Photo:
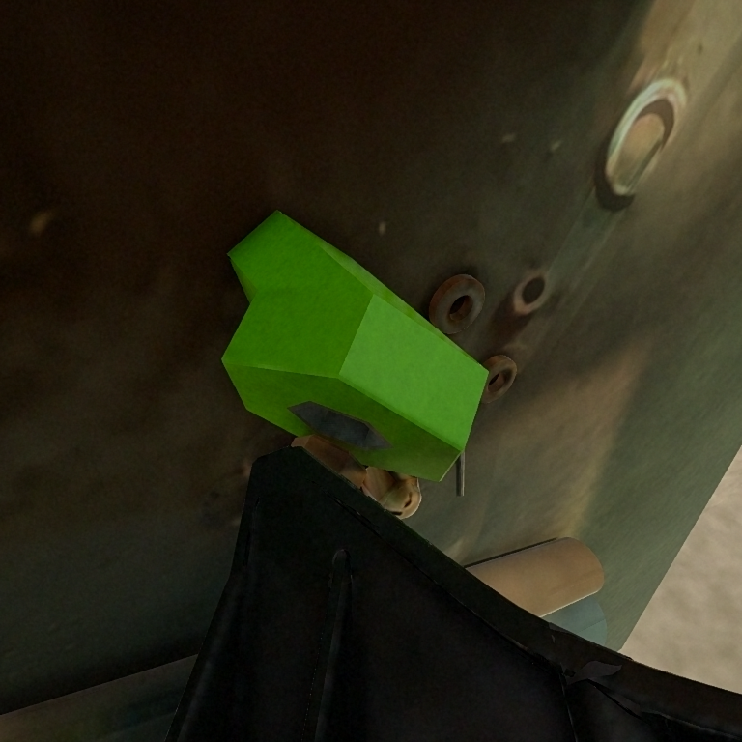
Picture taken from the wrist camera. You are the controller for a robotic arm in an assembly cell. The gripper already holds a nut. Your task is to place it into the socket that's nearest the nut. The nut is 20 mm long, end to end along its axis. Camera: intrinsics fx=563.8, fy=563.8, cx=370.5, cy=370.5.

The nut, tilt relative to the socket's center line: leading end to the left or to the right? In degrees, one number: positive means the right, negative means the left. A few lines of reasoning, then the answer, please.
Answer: Leading end at [332, 451]
10 mm back along its center line: [312, 489]
If it were straight, that would be at [316, 491]
The difference has a component of 4.0 px to the left
At about 4.36 px/mm, that's 4.0 / 4.36 = 0.9 mm
Its back end leans asin(0.9 / 10) = 5° that way, so its leading end points to the right
Answer: 5
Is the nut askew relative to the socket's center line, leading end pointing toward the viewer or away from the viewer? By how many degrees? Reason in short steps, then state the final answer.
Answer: If it were straight, the nut would be seen about 77° from end-on
It's seen about 76° from end-on
Its back end leans 77 - 76 = 1° toward the viewer, so its leading end points away from the viewer
Answer: 1° away
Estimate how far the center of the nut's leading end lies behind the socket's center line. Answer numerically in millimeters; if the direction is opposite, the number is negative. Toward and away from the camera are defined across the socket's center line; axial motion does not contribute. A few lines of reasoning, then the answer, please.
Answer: Leading end at [332, 451], socket at [339, 427]
Gap along the axis ≈ 2.5 mm
Pushed straight in, it lands at [336, 441]
Its miss has a component of 14.3 px away from the viewer
Scale that way ≈ 1.12 px/mm
Offset = 14.3 / 1.12 = 12.8 mm
Answer: 12.8
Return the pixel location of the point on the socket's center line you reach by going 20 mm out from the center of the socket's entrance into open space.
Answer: [303, 515]
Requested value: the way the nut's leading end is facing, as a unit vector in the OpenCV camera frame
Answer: [0.43, -0.82, 0.38]
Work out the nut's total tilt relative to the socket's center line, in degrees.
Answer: 5
